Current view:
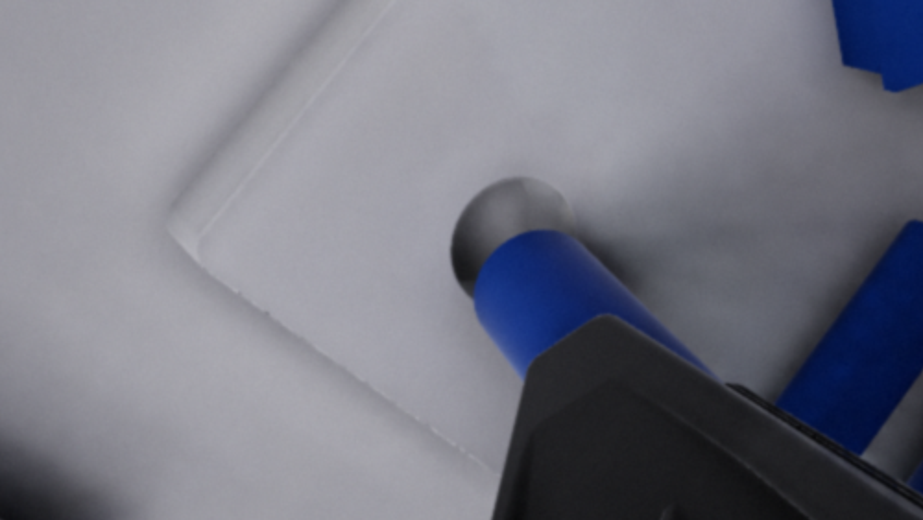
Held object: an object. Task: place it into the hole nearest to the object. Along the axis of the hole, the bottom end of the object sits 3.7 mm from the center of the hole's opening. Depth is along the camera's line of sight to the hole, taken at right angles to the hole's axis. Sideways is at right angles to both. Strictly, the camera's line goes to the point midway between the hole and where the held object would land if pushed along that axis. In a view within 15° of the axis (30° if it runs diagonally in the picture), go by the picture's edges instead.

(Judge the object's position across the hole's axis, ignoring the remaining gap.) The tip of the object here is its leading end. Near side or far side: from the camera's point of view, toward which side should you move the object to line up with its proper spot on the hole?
Near side

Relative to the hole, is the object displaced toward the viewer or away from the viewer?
Away from the viewer

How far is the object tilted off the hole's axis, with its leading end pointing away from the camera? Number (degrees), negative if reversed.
3

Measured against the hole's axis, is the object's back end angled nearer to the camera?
yes

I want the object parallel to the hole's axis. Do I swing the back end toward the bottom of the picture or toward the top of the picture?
up

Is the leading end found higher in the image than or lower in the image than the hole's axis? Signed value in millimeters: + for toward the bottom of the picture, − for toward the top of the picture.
3.4

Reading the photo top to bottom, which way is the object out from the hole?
Toward the bottom
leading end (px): (534, 288)
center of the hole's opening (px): (515, 244)
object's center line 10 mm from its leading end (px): (563, 321)
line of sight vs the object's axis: 30 deg
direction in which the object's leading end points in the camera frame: [-0.39, -0.35, 0.85]
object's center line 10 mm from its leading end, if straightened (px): (573, 312)
